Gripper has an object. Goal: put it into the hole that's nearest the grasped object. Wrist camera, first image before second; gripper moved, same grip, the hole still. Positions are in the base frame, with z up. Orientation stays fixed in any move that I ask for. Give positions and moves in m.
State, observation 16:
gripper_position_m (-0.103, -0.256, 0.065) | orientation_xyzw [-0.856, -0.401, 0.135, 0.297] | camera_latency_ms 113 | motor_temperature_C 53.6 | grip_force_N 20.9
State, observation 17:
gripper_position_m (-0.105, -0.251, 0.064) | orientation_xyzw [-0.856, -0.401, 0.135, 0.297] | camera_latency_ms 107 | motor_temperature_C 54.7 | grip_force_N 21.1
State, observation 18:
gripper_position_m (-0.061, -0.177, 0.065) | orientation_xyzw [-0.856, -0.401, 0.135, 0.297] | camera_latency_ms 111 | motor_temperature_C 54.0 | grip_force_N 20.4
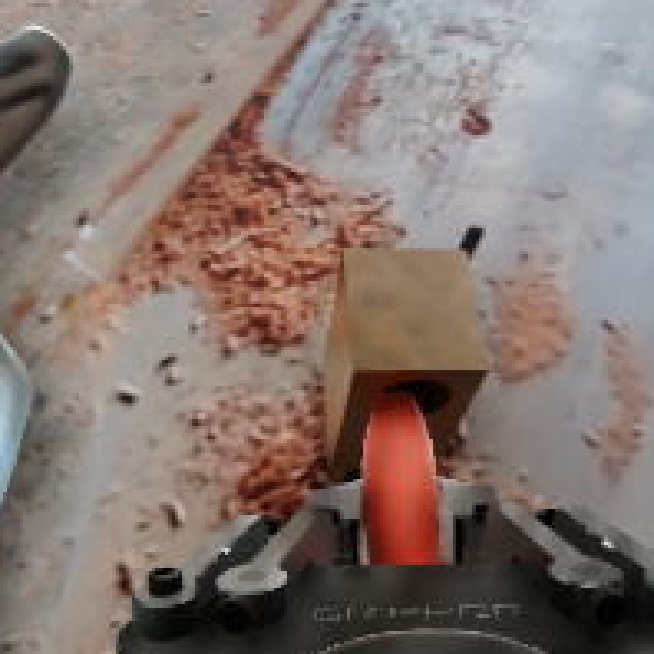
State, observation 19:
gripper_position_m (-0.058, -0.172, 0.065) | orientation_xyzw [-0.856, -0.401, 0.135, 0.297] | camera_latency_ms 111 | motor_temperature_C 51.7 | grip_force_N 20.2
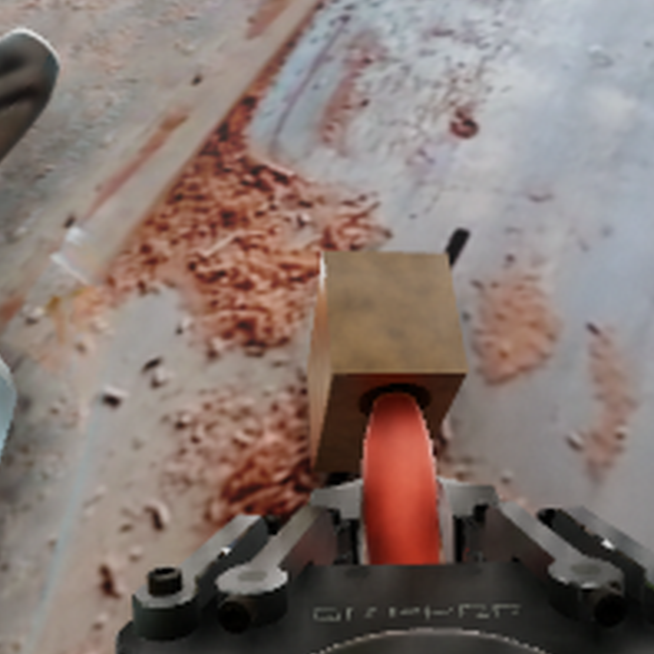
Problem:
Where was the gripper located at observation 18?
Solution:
(-0.061, -0.177, 0.065)
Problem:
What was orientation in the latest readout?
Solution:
[-0.856, -0.401, 0.135, 0.297]
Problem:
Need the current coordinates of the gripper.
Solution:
(-0.058, -0.172, 0.065)
